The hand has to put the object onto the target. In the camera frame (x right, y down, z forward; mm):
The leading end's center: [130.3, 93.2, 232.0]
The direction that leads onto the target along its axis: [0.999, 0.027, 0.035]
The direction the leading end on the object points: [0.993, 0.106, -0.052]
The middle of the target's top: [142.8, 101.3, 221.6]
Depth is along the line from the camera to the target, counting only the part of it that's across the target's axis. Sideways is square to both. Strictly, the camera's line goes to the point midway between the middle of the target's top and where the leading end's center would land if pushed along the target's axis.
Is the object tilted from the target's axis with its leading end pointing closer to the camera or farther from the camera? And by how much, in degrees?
2.9° closer
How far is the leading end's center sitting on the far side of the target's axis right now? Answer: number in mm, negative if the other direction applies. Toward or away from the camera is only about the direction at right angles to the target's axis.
7
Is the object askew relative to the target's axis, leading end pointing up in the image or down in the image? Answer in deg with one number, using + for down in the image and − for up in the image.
6.1
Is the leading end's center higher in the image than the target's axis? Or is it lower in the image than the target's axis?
higher
